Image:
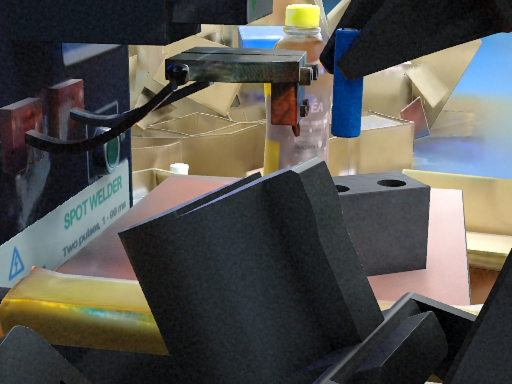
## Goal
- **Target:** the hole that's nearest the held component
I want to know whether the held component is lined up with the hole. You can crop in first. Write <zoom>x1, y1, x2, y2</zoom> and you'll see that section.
<zoom>250, 0, 460, 210</zoom>
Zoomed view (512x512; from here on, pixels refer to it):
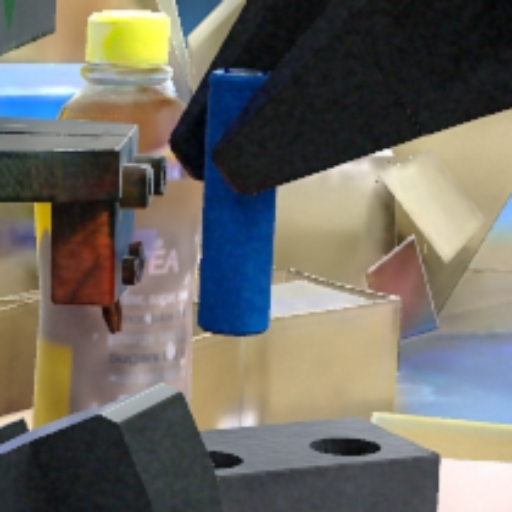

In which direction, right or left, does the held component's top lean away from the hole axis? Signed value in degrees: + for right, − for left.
+1.1

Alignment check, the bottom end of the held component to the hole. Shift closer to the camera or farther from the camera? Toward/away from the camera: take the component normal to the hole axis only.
farther

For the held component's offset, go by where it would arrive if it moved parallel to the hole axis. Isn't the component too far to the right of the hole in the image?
Yes

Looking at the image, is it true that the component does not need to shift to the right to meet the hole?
Yes
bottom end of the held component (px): (232, 329)
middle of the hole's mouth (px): (206, 460)
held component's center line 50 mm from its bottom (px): (246, 72)
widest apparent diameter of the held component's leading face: 72 px
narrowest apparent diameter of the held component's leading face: 14 px
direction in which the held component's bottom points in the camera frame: [-0.03, 0.96, 0.26]
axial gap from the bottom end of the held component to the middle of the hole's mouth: 0.0286 m
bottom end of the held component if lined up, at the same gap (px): (210, 321)
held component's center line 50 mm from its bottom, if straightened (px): (240, 72)
